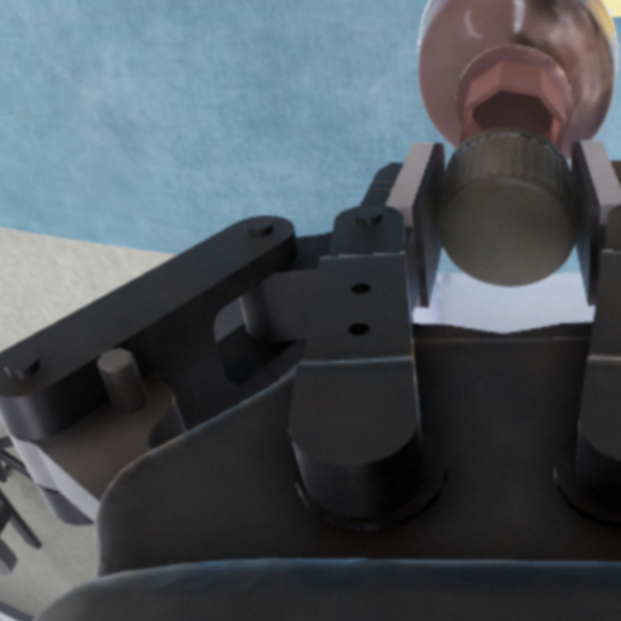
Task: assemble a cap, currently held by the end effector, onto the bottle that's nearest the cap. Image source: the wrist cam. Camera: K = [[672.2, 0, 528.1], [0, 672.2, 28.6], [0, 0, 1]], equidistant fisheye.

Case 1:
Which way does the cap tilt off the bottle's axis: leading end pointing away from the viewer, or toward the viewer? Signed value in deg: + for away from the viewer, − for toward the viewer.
-4

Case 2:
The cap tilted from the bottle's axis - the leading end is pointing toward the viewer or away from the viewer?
Toward

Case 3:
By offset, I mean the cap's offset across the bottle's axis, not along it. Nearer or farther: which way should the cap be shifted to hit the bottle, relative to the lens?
Nearer

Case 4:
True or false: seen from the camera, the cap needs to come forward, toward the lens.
True
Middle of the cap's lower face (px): (508, 184)
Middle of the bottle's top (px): (512, 134)
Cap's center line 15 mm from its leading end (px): (507, 223)
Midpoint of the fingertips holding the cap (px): (507, 191)
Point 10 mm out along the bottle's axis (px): (511, 153)
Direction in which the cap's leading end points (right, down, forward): [-0.02, -0.35, 0.94]

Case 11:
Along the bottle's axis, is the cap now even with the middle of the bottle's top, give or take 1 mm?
No
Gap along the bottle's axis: 4.8 mm
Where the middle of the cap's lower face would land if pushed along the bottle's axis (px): (509, 174)
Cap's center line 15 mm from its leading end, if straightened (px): (506, 219)
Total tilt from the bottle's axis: 4 deg
